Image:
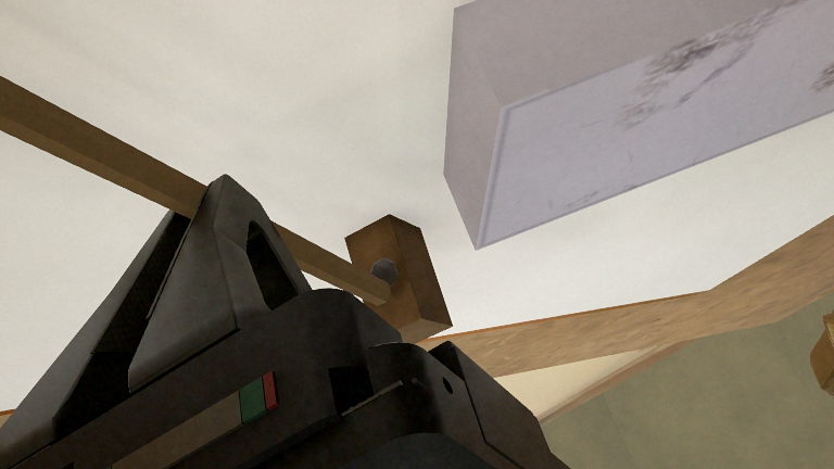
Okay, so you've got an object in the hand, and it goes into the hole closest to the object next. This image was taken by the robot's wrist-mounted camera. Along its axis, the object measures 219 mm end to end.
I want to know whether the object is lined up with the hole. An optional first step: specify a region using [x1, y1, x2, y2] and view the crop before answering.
[320, 230, 450, 360]
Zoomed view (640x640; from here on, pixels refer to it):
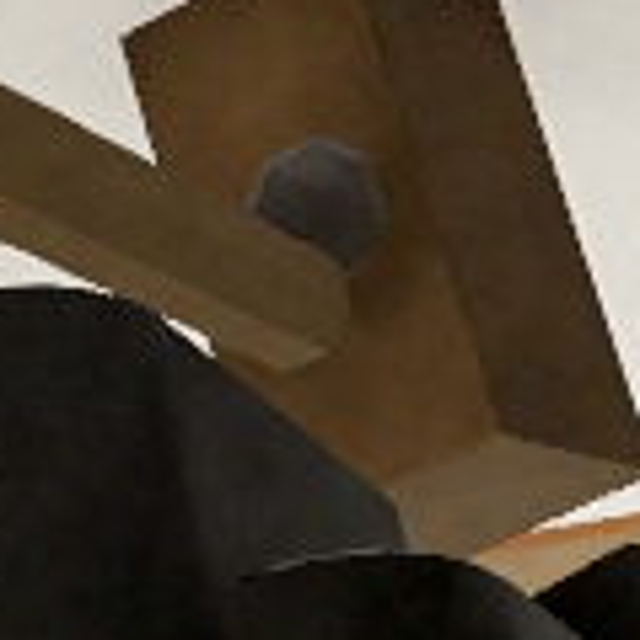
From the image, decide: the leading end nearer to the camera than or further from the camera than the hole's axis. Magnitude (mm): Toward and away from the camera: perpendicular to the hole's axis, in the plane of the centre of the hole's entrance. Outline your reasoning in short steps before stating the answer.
Leading end at [291, 307], hole at [313, 216]
Gap along the axis ≈ 6.2 mm
Pushed straight in, it lands at [336, 320]
Its miss has a component of 52.7 px nearer to the camera
Scale that way ≈ 12.08 px/mm
Offset = 52.7 / 12.08 = 4.4 mm
=> Nearer, 4.4 mm
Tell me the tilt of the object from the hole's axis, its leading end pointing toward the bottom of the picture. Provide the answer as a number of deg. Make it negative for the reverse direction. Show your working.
Leading end at [291, 307]
30 mm back along its center line: [67, 196]
If it were straight, that would be at [40, 238]
The difference has a component of 48.1 px toward the top of the picture
At about 16.17 px/mm, that's 48.1 / 16.17 = 3.0 mm
Its rear end leans asin(3.0 / 30) = 6° that way, so its leading end points toward the bottom of the picture
=> +6
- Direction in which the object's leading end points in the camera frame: [0.42, 0.30, 0.86]
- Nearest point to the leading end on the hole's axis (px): [267, 202]
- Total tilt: 6 degrees
